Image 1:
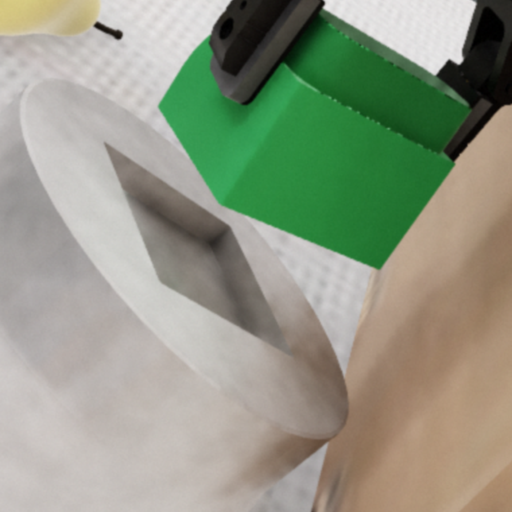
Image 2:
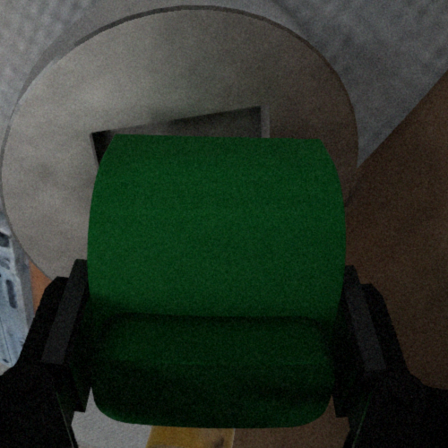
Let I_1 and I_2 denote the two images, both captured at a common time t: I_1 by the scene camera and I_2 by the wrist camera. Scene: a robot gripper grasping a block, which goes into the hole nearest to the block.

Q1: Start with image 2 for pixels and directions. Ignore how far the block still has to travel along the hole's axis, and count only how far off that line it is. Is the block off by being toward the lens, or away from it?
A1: Toward the lens, 4.7 mm.

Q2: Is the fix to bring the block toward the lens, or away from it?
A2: Away from the lens, 4.7 mm.

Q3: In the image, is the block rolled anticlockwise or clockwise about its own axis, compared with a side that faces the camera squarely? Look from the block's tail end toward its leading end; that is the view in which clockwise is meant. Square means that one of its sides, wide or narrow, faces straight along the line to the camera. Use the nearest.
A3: clockwise

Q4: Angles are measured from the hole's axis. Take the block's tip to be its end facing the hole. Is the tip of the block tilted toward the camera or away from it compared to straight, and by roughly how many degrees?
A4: Away from the camera, 10°

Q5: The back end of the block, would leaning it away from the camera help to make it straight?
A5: Yes

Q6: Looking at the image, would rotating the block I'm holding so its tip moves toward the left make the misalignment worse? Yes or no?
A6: No

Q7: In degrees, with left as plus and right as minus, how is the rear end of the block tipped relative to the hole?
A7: +11°

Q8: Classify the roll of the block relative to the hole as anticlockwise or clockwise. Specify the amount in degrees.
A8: 6° clockwise

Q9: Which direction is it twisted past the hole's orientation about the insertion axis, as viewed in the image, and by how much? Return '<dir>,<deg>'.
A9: clockwise,6
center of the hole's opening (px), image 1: (199, 250)
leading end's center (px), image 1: (267, 187)
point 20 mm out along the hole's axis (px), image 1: (247, 209)
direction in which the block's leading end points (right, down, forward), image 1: [-0.55, 0.79, 0.26]
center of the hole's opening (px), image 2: (189, 193)
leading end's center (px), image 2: (215, 227)
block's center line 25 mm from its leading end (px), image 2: (215, 274)
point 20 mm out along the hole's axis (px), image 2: (199, 226)
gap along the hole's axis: 28.0 mm
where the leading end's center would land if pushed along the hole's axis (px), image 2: (198, 179)
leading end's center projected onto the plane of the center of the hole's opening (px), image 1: (202, 243)

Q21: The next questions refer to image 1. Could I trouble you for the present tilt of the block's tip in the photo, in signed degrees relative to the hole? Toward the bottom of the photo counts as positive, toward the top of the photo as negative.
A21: +15°

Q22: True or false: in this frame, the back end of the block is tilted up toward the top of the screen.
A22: True

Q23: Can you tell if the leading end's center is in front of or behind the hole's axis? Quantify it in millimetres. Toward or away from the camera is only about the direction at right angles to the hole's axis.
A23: 6.6 mm behind

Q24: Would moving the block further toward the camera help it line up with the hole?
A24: Yes
